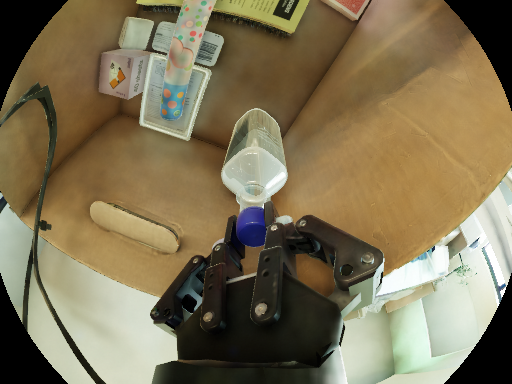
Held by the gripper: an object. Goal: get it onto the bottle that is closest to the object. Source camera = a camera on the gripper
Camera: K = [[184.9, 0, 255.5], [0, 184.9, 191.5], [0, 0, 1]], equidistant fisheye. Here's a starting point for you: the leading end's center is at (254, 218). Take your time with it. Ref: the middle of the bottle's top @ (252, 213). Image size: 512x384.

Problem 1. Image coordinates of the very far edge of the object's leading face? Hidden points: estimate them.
(253, 230)

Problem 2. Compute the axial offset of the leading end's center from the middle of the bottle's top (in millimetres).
6 mm

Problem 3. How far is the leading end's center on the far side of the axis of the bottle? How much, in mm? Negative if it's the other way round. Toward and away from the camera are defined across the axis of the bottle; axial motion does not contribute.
0

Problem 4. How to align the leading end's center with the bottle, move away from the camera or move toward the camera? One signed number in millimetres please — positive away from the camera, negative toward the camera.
0

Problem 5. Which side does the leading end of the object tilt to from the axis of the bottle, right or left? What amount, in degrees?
Left, 3°

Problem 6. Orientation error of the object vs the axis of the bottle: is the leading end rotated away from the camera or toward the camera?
Away

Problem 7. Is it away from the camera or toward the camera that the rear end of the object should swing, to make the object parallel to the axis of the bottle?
Away

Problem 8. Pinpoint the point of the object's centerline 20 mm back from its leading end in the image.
(254, 234)
